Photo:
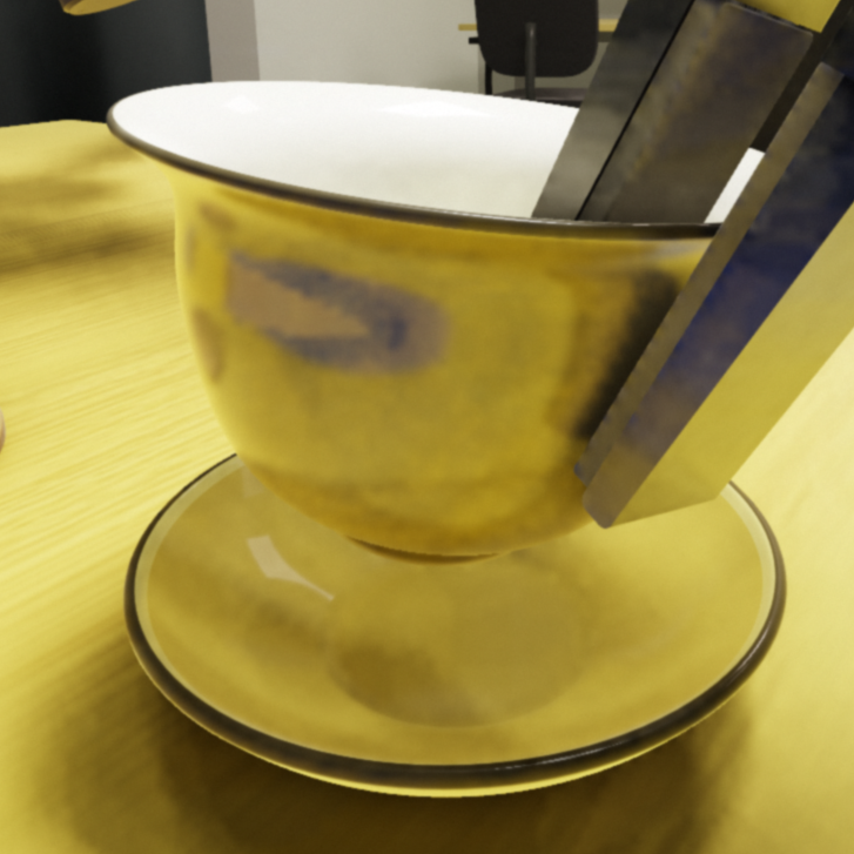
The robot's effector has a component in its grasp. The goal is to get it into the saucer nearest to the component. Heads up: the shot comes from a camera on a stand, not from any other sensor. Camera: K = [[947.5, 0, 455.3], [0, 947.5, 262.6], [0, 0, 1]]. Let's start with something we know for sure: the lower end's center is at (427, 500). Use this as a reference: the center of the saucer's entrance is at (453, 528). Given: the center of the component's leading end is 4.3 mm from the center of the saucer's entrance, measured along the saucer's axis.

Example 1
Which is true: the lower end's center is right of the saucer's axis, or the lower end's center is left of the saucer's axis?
left
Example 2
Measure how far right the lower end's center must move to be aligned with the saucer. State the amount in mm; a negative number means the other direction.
3.7
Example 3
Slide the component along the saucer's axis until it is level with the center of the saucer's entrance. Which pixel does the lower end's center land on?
(428, 526)
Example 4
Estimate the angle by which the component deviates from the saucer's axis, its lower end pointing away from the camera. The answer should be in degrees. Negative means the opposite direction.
1
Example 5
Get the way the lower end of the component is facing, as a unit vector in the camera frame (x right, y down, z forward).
[-0.11, 0.95, 0.28]
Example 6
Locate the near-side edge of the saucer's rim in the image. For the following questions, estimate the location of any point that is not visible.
(464, 761)
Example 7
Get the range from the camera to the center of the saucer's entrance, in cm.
14.8 cm
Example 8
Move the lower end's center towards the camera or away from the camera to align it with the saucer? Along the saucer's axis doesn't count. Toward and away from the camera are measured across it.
towards
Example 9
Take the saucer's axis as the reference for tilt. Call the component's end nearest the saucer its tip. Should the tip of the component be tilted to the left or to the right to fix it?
The tip should be tilted to the right.
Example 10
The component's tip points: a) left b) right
a
